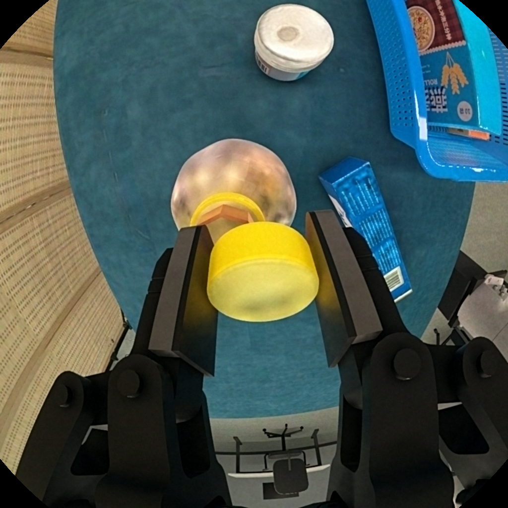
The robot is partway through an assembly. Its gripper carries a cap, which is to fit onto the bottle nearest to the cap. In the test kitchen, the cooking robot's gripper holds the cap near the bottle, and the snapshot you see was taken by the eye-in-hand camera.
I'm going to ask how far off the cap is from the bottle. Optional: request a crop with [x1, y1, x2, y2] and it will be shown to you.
[160, 160, 410, 410]
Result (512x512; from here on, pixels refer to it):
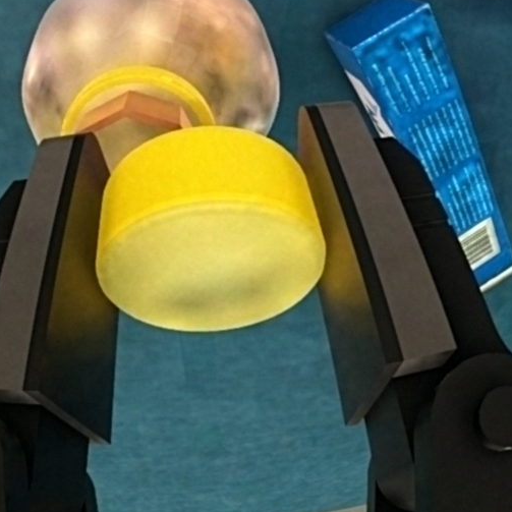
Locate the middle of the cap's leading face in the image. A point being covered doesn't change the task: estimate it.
(205, 202)
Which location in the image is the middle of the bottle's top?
(132, 177)
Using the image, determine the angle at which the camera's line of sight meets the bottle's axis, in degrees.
28 degrees
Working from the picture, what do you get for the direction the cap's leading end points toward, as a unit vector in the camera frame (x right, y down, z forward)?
[-0.05, -0.72, 0.69]
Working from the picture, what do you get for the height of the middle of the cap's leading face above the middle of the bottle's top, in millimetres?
10.6 mm
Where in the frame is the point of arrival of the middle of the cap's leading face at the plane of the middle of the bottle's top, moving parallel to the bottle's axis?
(202, 169)
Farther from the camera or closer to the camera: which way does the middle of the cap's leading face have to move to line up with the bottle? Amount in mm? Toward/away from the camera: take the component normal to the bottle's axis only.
Farther, 2.1 mm
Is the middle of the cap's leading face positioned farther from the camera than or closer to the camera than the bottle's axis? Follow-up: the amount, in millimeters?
Closer, 2.1 mm
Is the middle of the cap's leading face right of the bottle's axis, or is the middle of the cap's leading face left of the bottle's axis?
Right
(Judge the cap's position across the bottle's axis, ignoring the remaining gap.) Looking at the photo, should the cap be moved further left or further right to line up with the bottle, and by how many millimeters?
Further left, 11.4 mm
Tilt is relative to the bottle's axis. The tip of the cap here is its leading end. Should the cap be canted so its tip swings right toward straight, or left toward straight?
Right
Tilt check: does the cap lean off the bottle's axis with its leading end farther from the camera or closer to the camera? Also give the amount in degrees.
Closer, 16 degrees
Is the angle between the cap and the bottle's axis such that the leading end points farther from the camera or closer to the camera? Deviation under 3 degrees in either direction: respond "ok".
Closer
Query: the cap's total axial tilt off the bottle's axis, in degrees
17 degrees
